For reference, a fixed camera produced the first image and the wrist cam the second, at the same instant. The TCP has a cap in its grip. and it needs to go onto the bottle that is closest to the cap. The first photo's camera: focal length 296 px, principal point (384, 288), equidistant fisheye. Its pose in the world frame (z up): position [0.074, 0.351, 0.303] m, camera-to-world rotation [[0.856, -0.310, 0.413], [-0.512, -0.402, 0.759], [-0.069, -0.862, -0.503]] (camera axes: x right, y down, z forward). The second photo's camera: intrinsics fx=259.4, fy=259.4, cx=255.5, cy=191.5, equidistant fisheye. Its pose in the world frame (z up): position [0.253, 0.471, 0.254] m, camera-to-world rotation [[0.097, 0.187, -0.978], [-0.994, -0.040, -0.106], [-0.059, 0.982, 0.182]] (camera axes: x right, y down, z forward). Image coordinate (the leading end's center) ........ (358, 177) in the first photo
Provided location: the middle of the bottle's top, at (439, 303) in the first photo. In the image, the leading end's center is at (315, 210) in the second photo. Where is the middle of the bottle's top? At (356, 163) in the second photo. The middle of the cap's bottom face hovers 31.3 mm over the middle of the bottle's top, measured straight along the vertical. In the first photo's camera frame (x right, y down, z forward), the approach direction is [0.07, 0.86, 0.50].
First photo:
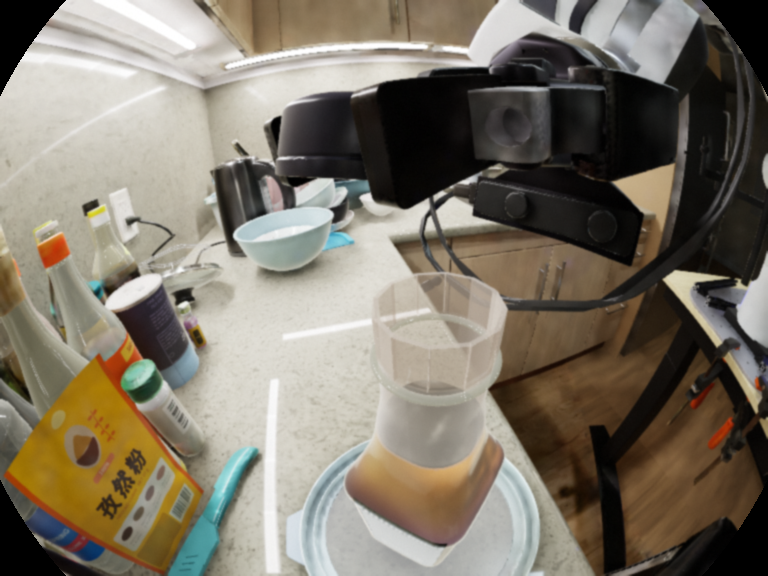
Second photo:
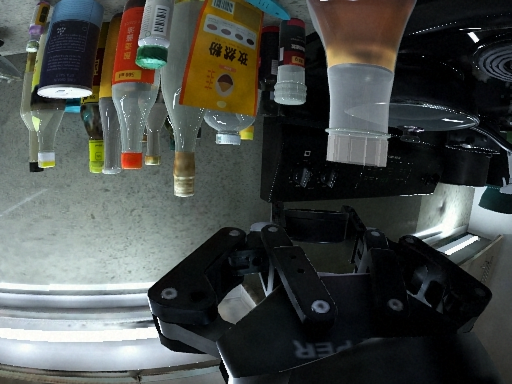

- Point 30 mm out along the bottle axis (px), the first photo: (440, 186)
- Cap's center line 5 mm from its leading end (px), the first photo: (360, 157)
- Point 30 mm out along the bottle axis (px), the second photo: (350, 213)
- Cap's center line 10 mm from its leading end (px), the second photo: (314, 226)
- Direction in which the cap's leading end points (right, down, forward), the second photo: [0.06, -1.00, 0.01]
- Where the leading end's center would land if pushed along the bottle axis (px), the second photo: (320, 159)
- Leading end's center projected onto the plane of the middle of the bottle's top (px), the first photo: (369, 285)
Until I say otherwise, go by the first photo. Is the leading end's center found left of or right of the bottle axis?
Left
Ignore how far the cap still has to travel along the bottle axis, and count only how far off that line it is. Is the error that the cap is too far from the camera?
Yes
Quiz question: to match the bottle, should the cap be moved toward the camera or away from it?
Toward it
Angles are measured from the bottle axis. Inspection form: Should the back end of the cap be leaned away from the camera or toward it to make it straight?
The back end should be leaned 7° toward the camera.
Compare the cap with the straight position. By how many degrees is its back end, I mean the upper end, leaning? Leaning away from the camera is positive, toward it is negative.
+7°
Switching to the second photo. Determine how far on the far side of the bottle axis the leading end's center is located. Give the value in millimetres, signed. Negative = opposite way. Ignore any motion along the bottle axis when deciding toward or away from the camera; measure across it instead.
1
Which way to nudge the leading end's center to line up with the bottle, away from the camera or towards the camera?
Towards
